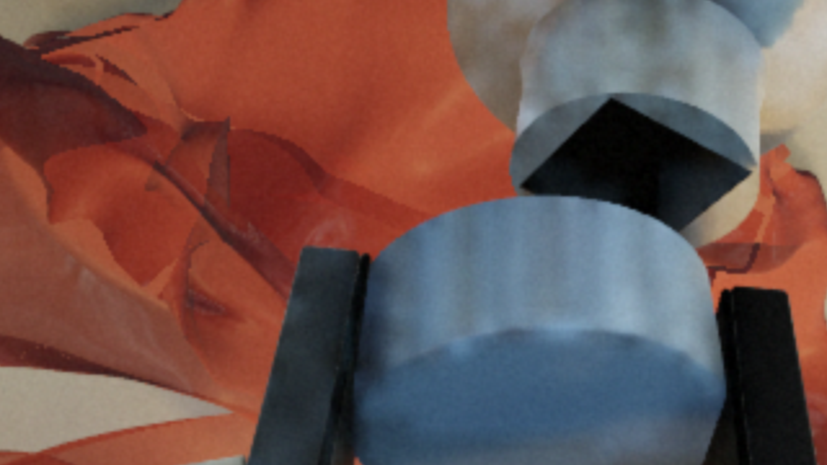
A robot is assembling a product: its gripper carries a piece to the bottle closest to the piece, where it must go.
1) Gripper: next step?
Swing the piece's rear end 10° left, pivoting on its leading end. Shift the piece 9.8 mm right. Then guide it straight on.
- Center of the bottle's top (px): (633, 179)
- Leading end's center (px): (534, 308)
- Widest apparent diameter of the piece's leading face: 354 px
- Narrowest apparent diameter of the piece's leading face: 203 px
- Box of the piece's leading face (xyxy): [356, 196, 710, 400]
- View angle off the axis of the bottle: 50°
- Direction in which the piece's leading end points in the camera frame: [-0.06, -0.71, 0.70]
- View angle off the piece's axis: 56°
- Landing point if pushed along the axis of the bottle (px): (555, 161)
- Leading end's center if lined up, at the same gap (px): (620, 327)
